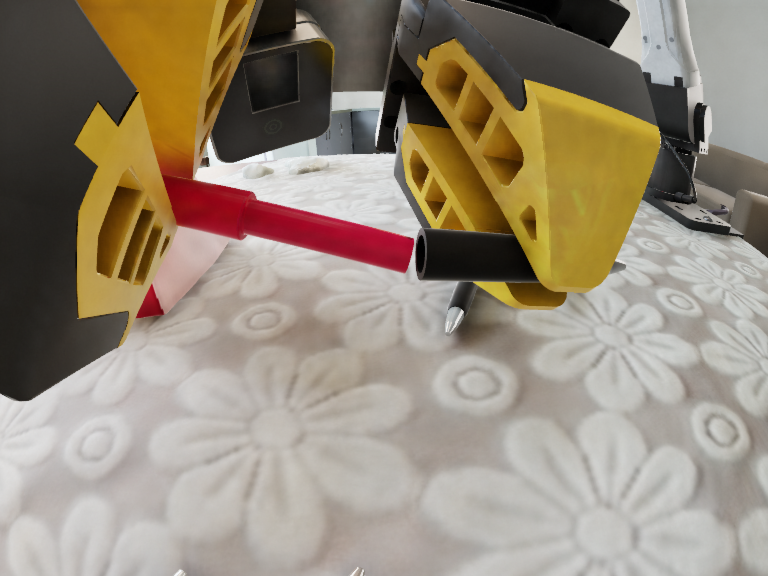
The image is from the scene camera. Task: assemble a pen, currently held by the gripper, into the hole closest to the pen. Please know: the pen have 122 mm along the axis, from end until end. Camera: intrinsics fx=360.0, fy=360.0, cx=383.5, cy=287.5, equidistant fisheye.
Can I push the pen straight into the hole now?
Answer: No. Swing the pen's back end 13° down in the image and 4° closer to the camera, pivoting on its leading end. Move the pen 2.1 mm closer to the camera. Then guide it straight in.
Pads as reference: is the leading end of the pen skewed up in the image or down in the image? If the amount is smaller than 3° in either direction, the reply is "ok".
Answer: ok
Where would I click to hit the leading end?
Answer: (409, 256)
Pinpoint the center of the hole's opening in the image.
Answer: (420, 254)
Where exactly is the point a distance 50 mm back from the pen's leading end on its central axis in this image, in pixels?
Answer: (188, 203)
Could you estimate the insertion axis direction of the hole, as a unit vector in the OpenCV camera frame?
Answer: [0.99, 0.02, 0.13]
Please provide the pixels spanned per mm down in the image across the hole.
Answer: 5.0
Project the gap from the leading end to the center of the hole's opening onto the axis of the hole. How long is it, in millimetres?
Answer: 1.9 mm
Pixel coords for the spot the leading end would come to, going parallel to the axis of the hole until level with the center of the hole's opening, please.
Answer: (418, 256)
